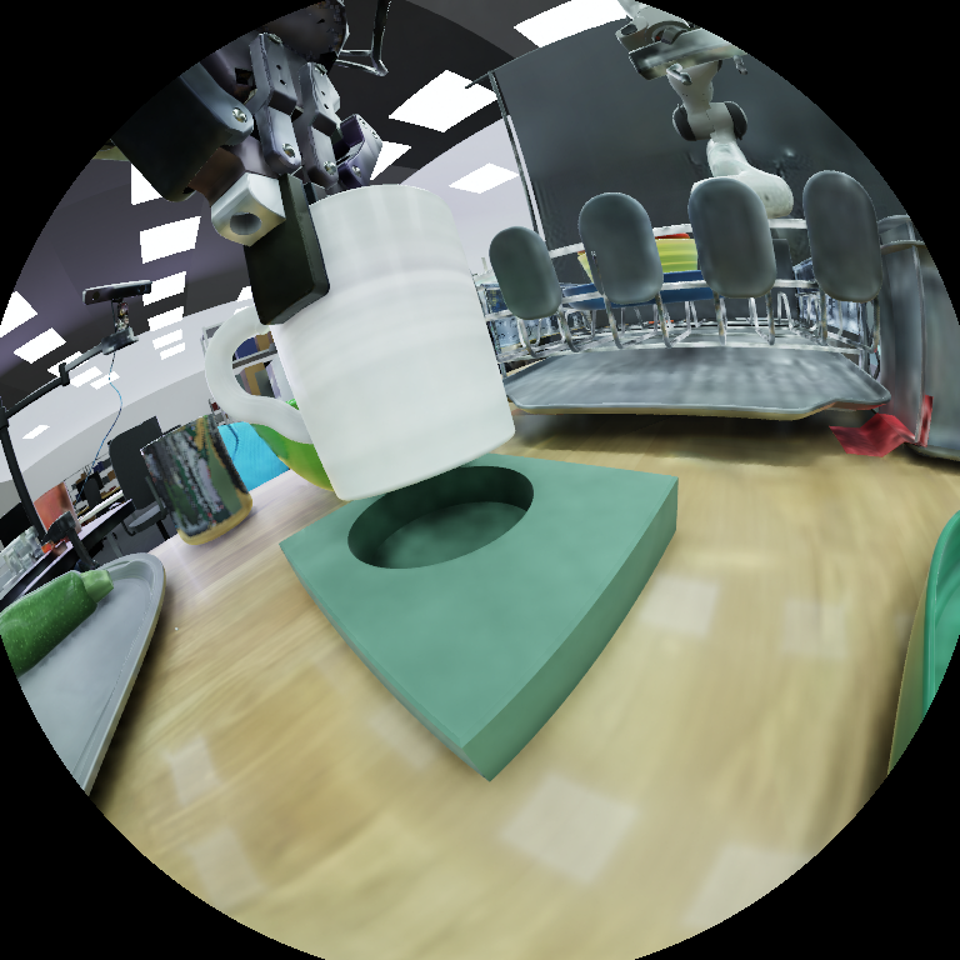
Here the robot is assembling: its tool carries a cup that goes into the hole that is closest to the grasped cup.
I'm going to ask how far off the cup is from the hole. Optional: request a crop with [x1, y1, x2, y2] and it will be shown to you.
[210, 150, 700, 640]
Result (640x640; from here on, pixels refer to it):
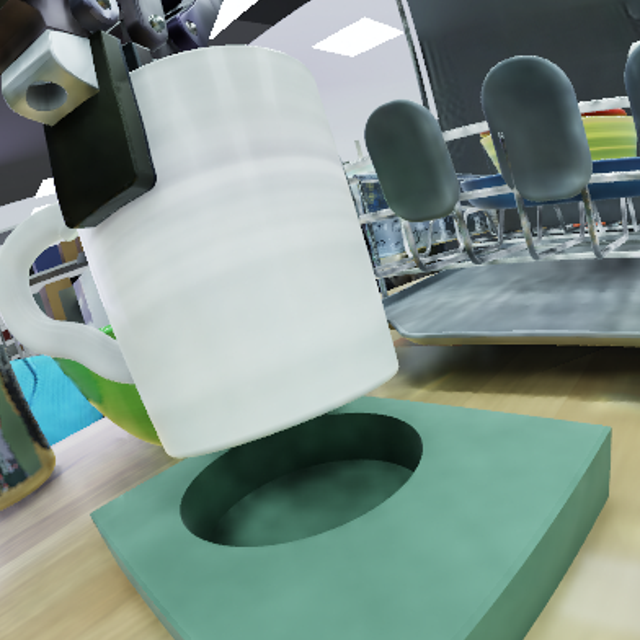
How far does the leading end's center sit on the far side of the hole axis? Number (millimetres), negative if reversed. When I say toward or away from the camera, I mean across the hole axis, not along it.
+3
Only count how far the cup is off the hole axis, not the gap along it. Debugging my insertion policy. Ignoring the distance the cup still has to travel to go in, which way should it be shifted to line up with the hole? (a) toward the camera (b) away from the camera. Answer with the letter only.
a
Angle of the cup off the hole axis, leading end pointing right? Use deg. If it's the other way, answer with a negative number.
+3
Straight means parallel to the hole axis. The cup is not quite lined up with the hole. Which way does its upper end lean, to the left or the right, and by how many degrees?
To the left, 3°
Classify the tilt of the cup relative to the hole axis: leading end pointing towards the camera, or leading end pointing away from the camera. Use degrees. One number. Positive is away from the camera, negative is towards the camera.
-11
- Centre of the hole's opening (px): (297, 466)
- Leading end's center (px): (282, 409)
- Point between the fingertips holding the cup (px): (128, 205)
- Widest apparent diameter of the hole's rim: 253 px
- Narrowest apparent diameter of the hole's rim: 114 px
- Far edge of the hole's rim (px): (284, 425)
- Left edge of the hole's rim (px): (180, 503)
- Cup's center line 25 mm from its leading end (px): (250, 318)
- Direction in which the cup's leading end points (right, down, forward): [0.32, 0.92, 0.22]
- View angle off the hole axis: 65°
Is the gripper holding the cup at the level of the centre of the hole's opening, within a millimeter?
No
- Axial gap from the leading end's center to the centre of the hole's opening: 16 mm
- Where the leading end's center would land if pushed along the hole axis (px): (299, 461)
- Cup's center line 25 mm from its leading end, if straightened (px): (255, 317)
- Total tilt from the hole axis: 11°
